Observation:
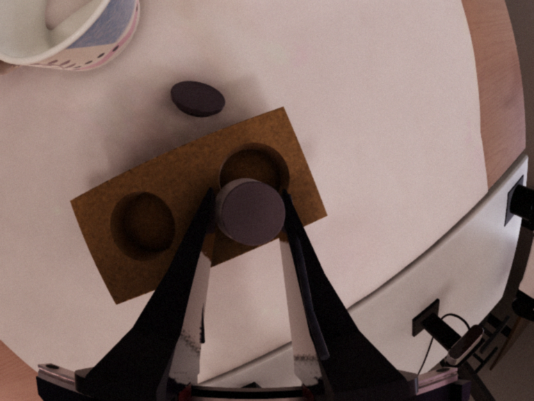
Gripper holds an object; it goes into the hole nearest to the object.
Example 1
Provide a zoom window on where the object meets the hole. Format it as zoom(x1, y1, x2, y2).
zoom(140, 70, 390, 320)
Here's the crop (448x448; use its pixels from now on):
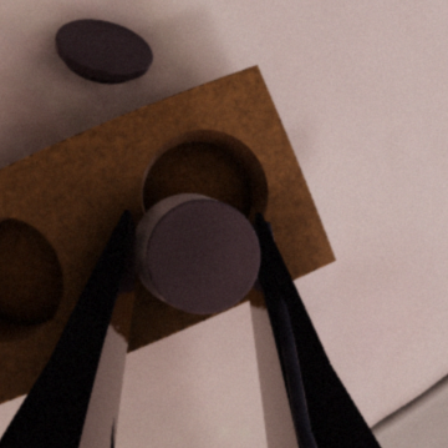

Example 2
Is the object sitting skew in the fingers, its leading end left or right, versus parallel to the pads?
Left

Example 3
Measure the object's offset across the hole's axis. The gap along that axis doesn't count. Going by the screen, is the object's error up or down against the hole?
The error is down on the screen.

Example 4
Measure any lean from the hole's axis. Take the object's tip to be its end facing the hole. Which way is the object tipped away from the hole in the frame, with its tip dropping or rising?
dropping

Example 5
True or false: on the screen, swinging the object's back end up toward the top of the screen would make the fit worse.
True

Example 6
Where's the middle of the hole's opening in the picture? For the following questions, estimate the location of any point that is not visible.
(205, 193)

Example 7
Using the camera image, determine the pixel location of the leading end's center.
(189, 250)

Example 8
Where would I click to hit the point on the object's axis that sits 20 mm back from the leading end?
(196, 253)

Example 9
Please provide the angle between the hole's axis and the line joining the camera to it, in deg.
7

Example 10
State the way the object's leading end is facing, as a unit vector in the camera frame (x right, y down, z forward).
[-0.16, 0.00, 0.99]

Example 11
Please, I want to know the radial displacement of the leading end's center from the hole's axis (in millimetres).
15.4
